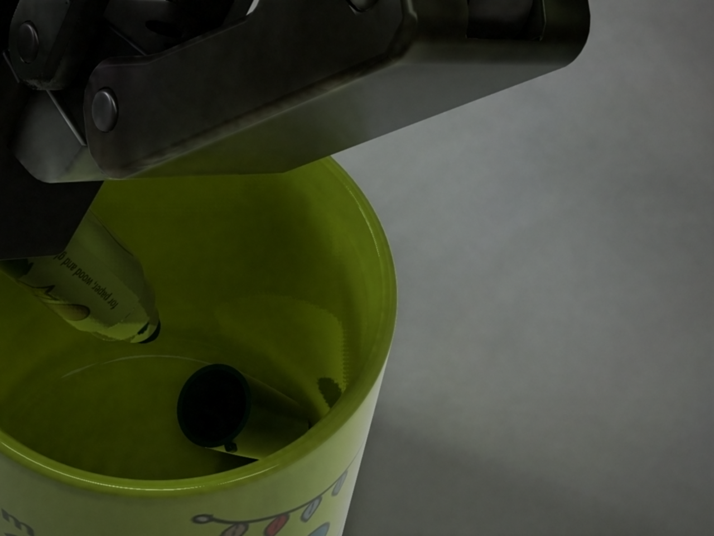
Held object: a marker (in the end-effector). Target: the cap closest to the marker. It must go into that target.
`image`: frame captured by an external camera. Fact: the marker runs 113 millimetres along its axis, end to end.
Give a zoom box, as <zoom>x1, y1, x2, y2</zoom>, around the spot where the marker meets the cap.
<zoom>20, 116, 440, 536</zoom>
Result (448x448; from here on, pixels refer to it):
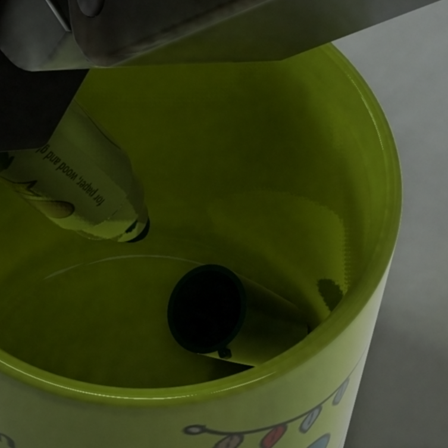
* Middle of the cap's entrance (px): (206, 308)
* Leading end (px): (139, 231)
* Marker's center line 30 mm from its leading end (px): (71, 170)
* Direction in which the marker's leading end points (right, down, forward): [0.26, 0.37, 0.89]
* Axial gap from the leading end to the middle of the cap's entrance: 35.7 mm
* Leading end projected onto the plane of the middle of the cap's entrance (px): (235, 271)
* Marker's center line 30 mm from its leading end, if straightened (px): (43, 191)
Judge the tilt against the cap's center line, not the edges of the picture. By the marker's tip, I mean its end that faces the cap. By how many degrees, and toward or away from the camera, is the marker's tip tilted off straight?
6.2 degrees, away from the camera.
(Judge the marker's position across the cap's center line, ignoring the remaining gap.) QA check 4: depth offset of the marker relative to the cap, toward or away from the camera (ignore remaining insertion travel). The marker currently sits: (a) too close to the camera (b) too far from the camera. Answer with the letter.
a
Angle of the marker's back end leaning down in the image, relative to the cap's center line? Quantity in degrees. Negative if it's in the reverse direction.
-9.3
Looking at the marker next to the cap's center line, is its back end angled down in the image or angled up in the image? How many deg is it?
Up, 9.3°
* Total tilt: 11.1°
